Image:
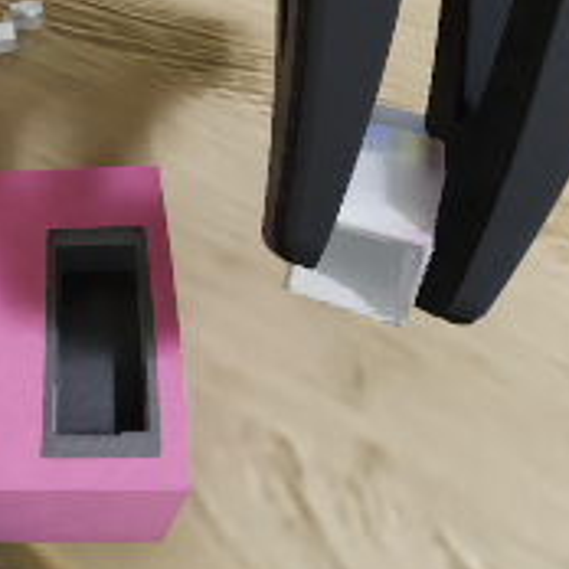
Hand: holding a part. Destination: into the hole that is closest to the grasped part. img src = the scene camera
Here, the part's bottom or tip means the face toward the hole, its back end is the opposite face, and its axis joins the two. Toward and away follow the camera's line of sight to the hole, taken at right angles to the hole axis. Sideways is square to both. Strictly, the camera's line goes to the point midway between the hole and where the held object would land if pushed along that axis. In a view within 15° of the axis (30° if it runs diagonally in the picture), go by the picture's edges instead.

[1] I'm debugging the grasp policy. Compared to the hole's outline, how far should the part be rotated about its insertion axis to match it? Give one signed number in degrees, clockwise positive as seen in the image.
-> -29.6°

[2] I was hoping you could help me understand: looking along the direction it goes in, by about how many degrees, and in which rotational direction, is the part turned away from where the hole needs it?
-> 29.6° clockwise

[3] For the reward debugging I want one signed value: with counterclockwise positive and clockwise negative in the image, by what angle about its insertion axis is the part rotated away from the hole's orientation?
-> -29.6°

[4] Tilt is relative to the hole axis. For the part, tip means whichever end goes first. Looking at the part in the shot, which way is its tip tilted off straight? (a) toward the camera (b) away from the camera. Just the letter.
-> a

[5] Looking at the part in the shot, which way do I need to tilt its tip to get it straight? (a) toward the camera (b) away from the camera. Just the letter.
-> b

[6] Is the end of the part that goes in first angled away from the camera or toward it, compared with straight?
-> toward

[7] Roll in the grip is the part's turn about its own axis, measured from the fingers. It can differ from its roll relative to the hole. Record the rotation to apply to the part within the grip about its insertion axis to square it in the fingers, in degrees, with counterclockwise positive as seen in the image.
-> +8.1°

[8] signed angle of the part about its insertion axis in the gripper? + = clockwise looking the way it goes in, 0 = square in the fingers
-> +8.1°

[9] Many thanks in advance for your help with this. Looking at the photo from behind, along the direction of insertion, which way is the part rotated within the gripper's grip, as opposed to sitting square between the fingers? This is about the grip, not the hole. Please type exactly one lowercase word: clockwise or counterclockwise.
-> clockwise

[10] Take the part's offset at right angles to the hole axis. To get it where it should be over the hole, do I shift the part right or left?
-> left
